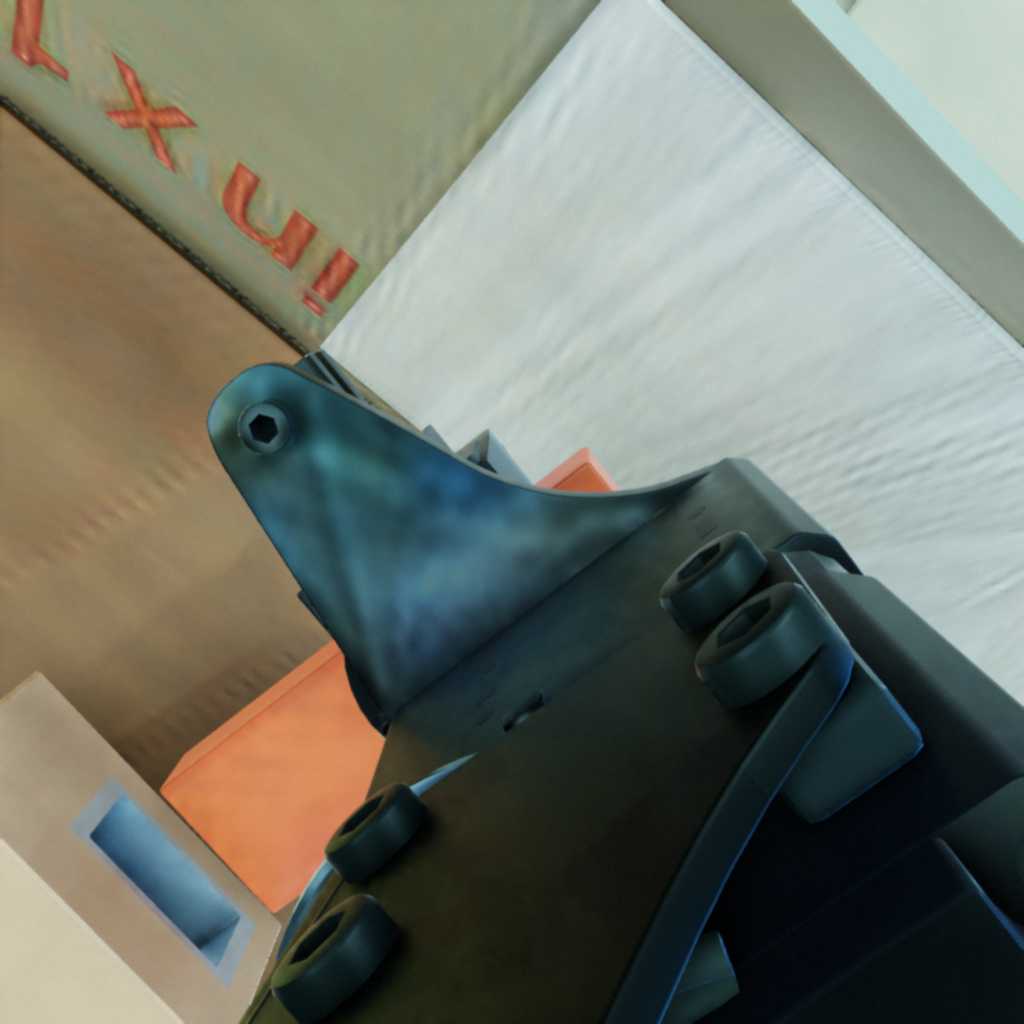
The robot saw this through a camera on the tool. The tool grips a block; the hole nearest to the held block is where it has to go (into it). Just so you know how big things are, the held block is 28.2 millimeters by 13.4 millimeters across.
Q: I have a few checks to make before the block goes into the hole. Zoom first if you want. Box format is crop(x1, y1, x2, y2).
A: crop(60, 624, 460, 1024)
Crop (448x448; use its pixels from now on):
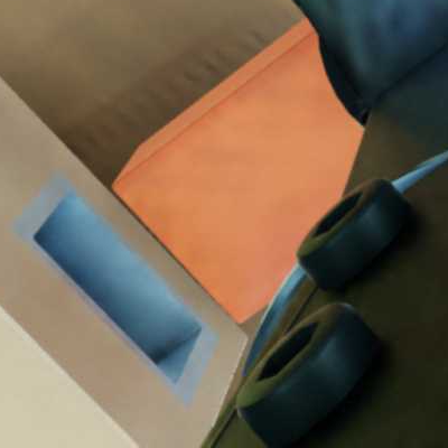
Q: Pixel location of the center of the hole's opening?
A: (121, 284)
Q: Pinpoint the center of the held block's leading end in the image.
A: (186, 234)
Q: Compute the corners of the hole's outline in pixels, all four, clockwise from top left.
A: (70, 189), (202, 327), (175, 385), (31, 237)
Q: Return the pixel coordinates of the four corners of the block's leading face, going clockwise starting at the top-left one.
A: (137, 146), (258, 277), (238, 327), (108, 187)
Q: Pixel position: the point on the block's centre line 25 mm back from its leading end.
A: (313, 140)
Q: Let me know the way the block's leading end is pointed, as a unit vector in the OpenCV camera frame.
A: [-0.78, 0.60, 0.17]
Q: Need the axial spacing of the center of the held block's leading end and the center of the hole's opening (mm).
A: 10.6 mm
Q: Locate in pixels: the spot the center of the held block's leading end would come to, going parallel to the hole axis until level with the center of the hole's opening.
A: (135, 275)
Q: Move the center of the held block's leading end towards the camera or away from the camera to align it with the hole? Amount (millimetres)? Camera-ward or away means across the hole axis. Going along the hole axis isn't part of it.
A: towards, 4.4 mm
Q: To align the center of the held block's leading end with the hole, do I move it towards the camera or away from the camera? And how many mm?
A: towards, 4.4 mm
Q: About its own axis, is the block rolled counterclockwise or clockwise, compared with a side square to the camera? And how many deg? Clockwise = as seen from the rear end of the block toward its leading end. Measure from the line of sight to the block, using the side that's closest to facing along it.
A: counterclockwise, 14°
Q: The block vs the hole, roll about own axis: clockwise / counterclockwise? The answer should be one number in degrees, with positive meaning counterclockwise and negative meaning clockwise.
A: 1
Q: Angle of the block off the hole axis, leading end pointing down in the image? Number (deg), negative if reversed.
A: -1
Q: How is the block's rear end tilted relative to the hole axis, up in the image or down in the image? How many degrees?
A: down, 1°
